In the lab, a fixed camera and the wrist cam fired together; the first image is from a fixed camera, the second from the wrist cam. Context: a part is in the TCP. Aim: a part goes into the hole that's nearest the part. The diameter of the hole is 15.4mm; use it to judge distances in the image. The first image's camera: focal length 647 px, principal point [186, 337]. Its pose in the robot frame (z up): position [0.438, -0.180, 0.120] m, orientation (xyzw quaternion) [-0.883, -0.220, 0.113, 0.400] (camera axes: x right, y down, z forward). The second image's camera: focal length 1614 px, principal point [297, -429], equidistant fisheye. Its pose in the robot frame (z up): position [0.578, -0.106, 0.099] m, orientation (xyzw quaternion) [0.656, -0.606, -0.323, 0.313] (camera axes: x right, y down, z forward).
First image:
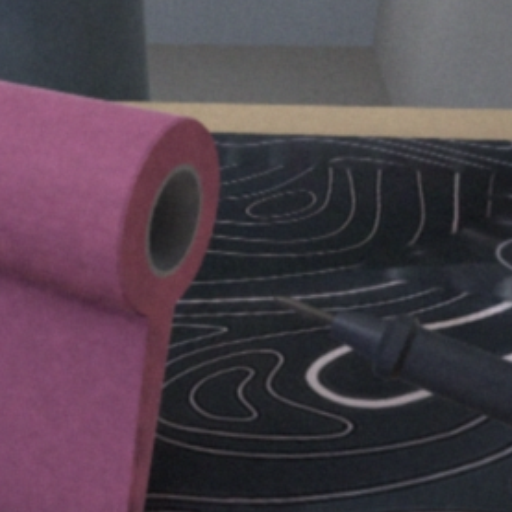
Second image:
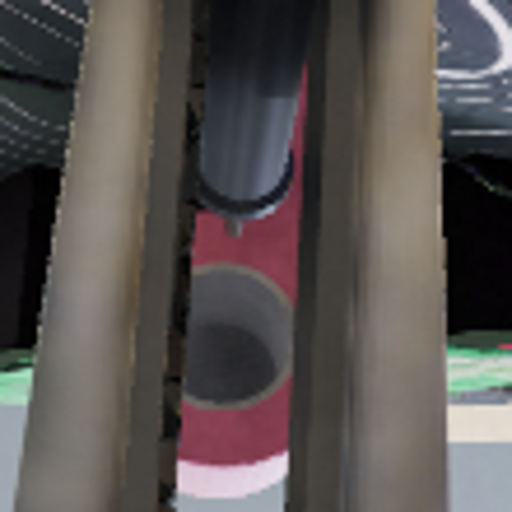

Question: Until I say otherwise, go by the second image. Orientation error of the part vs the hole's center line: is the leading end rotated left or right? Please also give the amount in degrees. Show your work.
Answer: Leading end at [232, 236]
50 mm back along its center line: [258, 19]
If it were straight, that would be at [246, 90]
The difference has a component of 12.0 px right
At about 13.21 px/mm, that's 12.0 / 13.21 = 0.9 mm
Its rear end leans asin(0.9 / 50) = 1° that way, so its leading end points left
Final answer: 1° left
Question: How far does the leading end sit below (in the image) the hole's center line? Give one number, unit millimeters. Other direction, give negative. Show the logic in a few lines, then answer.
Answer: Leading end at [232, 236], hole at [222, 336]
Gap along the axis ≈ 16.3 mm
Pushed straight in, it lands at [230, 267]
Its miss has a component of 69.5 px up in the image
Scale that way ≈ 8.52 px/mm
Offset = 69.5 / 8.52 = 8.2 mm
Final answer: -8.2
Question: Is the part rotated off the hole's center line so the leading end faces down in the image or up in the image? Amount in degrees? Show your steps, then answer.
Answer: Leading end at [232, 236]
50 mm back along its center line: [258, 19]
If it were straight, that would be at [246, 90]
The difference has a component of 72.8 px up in the image
At about 12.29 px/mm, that's 72.8 / 12.29 = 5.9 mm
Its rear end leans asin(5.9 / 50) = 7° that way, so its leading end points down in the image
Final answer: 7° down
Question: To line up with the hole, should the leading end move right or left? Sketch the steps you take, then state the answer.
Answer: Leading end at [232, 236], hole at [222, 336]
Gap along the axis ≈ 16.3 mm
Pushed straight in, it lands at [230, 267]
Its miss has a component of 6.9 px right
Scale that way ≈ 8.97 px/mm
Offset = 6.9 / 8.97 = 0.8 mm
Final answer: Left
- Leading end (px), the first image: [271, 296]
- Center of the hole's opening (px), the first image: [175, 221]
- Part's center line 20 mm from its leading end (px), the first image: [401, 349]
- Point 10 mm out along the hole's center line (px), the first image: [235, 237]
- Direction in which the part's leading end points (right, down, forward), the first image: [-0.87, -0.39, 0.30]
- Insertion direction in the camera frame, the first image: [-0.88, -0.30, 0.38]
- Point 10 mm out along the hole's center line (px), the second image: [223, 321]
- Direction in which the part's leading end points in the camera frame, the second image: [-0.07, 0.68, 0.73]
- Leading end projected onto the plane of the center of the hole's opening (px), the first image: [176, 267]
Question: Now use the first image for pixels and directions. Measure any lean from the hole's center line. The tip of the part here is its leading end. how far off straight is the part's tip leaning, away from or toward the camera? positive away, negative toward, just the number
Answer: -4°
